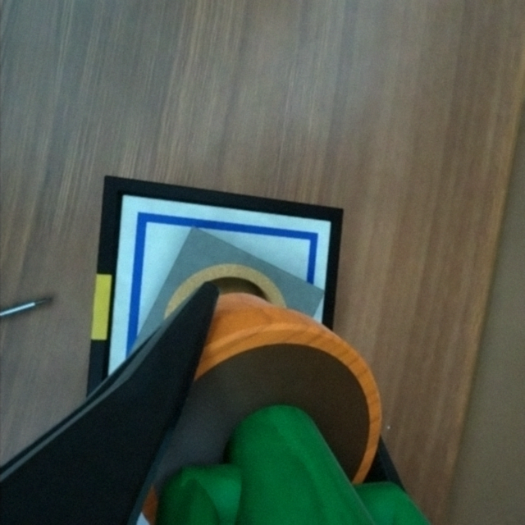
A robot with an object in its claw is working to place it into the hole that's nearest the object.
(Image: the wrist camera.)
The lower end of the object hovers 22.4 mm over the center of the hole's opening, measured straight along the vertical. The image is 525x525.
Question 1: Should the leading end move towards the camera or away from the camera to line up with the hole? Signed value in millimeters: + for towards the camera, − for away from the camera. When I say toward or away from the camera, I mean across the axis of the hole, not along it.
1.2

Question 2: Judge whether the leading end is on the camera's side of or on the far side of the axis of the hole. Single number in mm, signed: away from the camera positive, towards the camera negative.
1.2

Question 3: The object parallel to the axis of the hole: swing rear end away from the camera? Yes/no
No

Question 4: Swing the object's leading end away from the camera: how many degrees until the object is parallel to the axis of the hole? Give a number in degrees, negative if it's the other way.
6

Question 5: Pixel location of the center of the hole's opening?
x=228, y=326

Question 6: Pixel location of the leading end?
x=235, y=342

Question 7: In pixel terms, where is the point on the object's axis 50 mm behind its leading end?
x=265, y=430

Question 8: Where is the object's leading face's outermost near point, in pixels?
x=218, y=295

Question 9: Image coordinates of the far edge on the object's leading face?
x=250, y=386

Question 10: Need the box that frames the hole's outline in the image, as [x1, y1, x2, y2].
[177, 276, 276, 376]

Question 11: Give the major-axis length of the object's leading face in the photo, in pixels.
107 px

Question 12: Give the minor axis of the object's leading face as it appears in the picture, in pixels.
96 px

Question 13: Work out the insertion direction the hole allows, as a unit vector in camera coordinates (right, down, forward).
[-0.21, -0.03, 0.98]

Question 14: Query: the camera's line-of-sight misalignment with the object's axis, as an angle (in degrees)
26°

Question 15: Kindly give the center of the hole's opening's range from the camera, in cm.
13.9 cm

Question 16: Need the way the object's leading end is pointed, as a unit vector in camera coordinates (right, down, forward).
[-0.25, -0.13, 0.96]

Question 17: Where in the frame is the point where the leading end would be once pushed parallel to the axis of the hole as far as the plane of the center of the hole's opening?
x=230, y=328

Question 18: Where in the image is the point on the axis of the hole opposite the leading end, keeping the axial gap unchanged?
x=233, y=340
